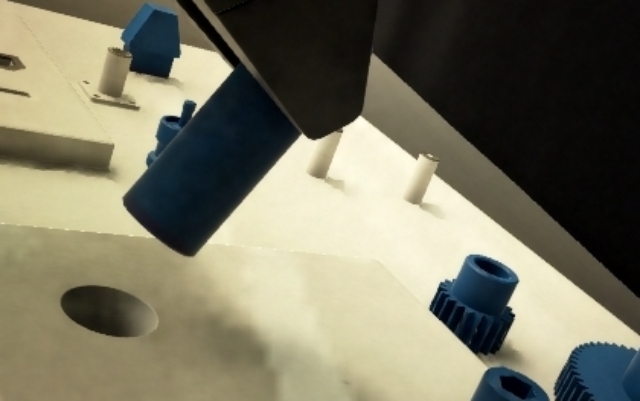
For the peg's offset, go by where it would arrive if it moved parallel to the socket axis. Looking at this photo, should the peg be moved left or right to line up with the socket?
It should be moved left.
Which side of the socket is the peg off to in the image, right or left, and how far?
Right, 4 mm
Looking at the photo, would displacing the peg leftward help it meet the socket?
Yes
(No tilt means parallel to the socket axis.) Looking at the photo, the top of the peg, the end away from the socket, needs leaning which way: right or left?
left
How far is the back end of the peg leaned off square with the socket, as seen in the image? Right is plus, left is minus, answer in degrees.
23°
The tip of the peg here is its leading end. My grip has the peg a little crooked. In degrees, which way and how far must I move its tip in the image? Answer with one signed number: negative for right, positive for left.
-23°
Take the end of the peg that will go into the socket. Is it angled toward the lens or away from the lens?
Toward the lens
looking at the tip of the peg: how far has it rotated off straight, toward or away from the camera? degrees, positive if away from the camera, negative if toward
-12°
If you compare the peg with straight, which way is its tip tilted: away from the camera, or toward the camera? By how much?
Toward the camera, 12 degrees
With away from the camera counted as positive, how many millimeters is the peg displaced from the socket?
4 mm
